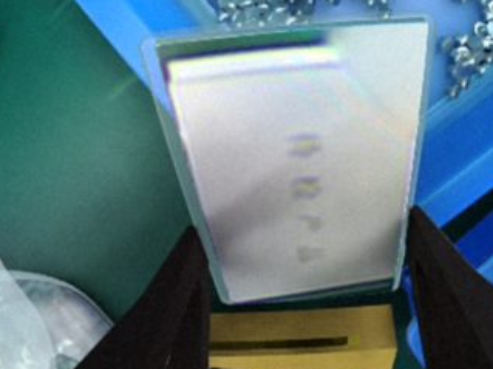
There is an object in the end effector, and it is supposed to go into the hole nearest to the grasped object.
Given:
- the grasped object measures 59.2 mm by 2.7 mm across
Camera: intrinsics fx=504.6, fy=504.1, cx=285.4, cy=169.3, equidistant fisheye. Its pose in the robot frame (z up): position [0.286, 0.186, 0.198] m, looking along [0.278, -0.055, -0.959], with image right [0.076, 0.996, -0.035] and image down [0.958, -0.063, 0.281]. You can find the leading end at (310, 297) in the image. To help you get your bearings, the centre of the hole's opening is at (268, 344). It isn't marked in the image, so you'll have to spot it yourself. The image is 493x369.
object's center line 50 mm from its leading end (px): (301, 198)
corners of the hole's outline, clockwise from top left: (191, 341), (347, 336), (348, 345), (190, 350)
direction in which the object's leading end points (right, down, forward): [0.08, 0.70, 0.71]
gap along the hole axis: 28.0 mm
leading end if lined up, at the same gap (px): (258, 311)
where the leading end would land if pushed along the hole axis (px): (313, 332)

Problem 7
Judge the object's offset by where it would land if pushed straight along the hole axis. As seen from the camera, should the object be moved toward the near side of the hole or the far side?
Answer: near

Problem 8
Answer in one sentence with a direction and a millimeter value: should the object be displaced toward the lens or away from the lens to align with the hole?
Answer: It should be displaced 1.8 mm toward the lens.

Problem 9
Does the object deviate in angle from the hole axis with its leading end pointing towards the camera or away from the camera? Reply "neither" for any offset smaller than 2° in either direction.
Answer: neither

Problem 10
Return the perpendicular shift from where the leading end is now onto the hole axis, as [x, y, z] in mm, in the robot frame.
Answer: [2.3, -17.2, 3.9]

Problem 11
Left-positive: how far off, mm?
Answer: -17.7 mm

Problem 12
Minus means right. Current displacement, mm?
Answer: -17.7 mm

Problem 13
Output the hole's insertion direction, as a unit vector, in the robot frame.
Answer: [0.86, 0.00, -0.50]

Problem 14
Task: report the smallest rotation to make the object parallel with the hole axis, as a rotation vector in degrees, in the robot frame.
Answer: [0, 1, 0]

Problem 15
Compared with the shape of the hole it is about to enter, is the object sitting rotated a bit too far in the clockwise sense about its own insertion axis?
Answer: No

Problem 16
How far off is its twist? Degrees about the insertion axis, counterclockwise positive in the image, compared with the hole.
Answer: +1.8

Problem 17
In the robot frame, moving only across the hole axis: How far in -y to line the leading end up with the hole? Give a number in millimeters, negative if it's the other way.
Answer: 17.2

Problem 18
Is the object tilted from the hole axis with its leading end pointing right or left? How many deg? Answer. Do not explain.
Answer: left, 0.5°
